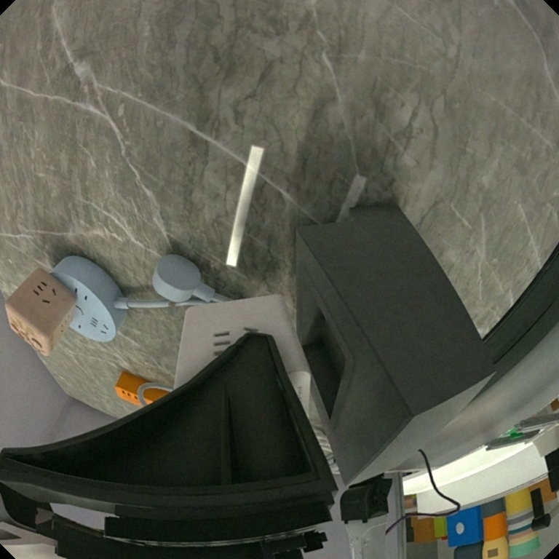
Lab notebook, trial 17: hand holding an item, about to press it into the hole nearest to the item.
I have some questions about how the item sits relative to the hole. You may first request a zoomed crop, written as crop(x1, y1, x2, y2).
crop(170, 210, 460, 500)
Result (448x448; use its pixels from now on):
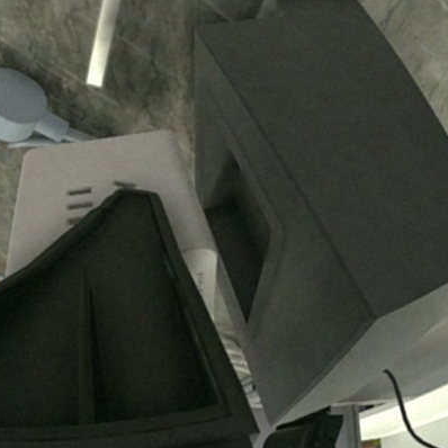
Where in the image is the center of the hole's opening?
(228, 217)
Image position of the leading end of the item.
(195, 236)
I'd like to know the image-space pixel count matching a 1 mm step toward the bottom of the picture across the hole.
2.8
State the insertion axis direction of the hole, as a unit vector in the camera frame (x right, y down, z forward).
[0.97, -0.16, 0.16]
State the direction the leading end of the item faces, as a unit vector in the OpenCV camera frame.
[0.98, -0.14, 0.12]
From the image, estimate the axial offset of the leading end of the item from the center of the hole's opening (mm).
11.8 mm
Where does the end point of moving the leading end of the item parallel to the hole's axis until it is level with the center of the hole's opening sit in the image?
(226, 229)
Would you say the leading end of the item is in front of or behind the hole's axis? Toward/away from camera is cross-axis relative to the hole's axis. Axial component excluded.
behind
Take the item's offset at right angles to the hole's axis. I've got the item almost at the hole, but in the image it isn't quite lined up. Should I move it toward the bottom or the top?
top
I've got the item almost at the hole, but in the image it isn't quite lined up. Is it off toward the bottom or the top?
bottom
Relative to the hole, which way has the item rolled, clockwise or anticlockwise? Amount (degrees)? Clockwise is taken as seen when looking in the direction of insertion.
anticlockwise, 5°
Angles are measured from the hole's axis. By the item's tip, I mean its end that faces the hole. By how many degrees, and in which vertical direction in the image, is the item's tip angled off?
2° down
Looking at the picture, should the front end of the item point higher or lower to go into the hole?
higher
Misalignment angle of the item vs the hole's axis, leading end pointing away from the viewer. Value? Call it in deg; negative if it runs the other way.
-1
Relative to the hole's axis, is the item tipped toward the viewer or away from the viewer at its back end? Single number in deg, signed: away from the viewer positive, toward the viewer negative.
1
